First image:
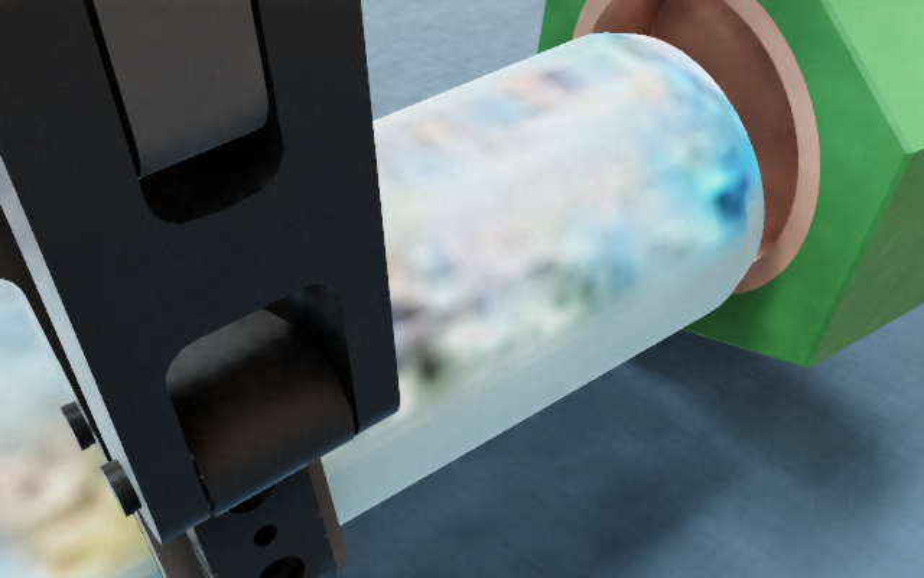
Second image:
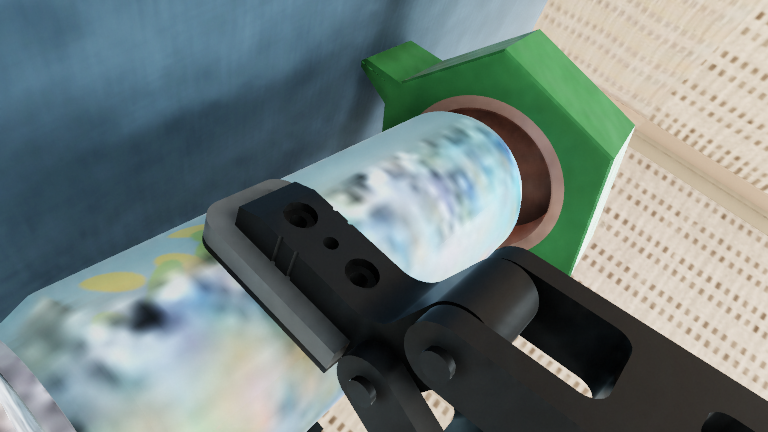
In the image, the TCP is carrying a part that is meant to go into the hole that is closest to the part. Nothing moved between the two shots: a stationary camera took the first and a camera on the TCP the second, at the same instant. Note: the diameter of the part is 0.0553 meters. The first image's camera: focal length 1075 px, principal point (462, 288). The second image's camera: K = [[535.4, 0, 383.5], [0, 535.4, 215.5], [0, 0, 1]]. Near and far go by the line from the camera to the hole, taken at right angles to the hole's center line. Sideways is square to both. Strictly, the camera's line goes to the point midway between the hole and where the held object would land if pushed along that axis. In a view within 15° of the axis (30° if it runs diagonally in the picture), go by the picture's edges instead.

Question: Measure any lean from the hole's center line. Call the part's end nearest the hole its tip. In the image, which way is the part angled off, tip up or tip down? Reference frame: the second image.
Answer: Tip down
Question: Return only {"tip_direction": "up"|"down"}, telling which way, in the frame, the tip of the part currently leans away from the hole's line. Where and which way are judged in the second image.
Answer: {"tip_direction": "down"}
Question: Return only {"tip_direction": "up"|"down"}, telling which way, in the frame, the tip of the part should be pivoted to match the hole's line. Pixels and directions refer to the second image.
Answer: {"tip_direction": "up"}
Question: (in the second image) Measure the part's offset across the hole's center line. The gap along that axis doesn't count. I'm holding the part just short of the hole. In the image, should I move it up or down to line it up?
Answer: down
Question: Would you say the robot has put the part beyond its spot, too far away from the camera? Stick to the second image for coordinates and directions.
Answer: Yes
